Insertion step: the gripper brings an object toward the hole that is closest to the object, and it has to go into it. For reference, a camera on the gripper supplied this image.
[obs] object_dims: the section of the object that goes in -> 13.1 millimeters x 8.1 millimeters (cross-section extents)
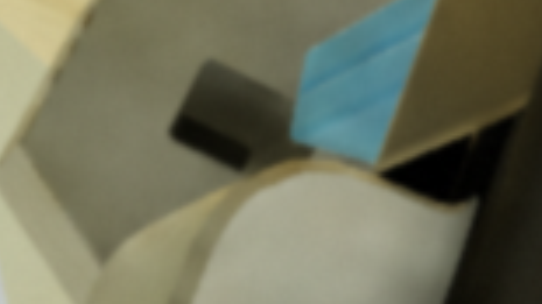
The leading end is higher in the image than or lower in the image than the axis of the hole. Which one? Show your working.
Leading end at x=365, y=115, hole at x=249, y=126
Gap along the axis ≈ 24.6 mm
Pushed straight in, it lands at x=294, y=143
Its miss has a component of 14.5 px down in the image
Scale that way ≈ 10.2 px/mm
Offset = 14.5 / 10.2 = 1.4 mm
Final answer: Lower
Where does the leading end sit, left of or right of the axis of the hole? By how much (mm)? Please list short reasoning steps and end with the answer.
Leading end at x=365, y=115, hole at x=249, y=126
Gap along the axis ≈ 24.6 mm
Pushed straight in, it lands at x=294, y=143
Its miss has a component of 45.1 px right
Scale that way ≈ 10.01 px/mm
Offset = 45.1 / 10.01 = 4.5 mm
Final answer: Right, 4.5 mm
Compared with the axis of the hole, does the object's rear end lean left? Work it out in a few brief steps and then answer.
Leading end at x=365, y=115
10 mm back along its center line: x=419, y=90
If it were straight, that would be at x=402, y=100
The difference has a component of 17.9 px right
At about 12.05 px/mm, that's 17.9 / 12.05 = 1.5 mm
Its rear end leans asin(1.5 / 10) = 9° that way, so its leading end points left
Final answer: No
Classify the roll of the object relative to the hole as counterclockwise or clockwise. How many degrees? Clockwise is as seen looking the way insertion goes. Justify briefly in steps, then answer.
Across its leading end, its midline runs from x=357, y=161 to x=373, y=69
Matched to the hole, that would run from x=348, y=157 to x=382, y=73
So it's rolled about 12° counterclockwise
Final answer: Counterclockwise, 12 deg
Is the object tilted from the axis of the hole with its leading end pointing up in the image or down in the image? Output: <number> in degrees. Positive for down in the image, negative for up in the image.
5
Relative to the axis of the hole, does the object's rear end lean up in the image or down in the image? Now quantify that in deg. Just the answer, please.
Up, 5 deg
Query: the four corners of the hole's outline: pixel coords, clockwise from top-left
x=207, y=55, x=330, y=117, x=292, y=197, x=165, y=136
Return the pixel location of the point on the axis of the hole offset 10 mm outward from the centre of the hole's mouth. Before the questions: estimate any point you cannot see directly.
x=273, y=115
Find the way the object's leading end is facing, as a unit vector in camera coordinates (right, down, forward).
[-0.52, 0.32, 0.79]
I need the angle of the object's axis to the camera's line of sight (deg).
28 deg
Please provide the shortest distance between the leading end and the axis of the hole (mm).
4.7 mm
